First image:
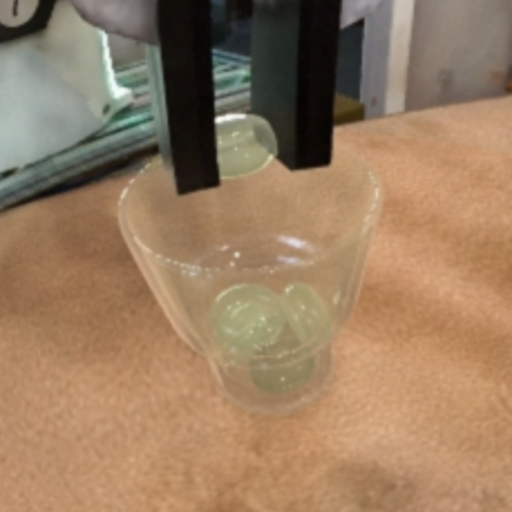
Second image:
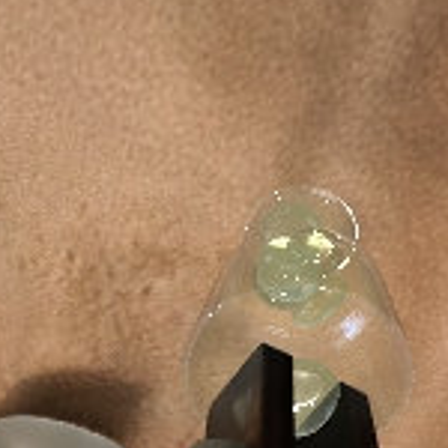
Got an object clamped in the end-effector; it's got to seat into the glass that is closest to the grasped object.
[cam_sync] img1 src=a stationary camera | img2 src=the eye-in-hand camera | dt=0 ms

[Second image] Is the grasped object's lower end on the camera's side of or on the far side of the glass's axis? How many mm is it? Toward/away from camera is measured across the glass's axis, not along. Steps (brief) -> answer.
The second image: leading end at (295, 385), glass at (298, 379)
The first image: leading end at (235, 162), glass at (248, 183)
Let g be the gap along the axis, d the offset away from the second image's camera, and s the offset to the right in the second image
s ≈ -0.5 mm
In the second image it looks 1.2 mm out along the axis: 0.71 g + 0.71 d = 1.2
In the first image it looks 4.1 mm out along the axis: 0.87 g - 0.31 d + 0.39 s = 4.1
Solving: g = 4.1 mm, d = -2.4 mm
So: Camera's side, 2.4 mm

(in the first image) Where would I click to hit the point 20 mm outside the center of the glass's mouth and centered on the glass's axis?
(241, 81)

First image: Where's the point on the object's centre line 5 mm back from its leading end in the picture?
(232, 137)

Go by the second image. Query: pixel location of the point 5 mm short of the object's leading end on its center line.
(295, 403)

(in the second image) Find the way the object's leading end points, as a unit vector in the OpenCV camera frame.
[-0.03, -0.33, 0.94]

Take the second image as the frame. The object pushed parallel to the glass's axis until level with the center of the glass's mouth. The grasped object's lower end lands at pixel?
(295, 371)

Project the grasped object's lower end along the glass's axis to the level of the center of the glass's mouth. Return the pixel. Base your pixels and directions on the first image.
(237, 181)
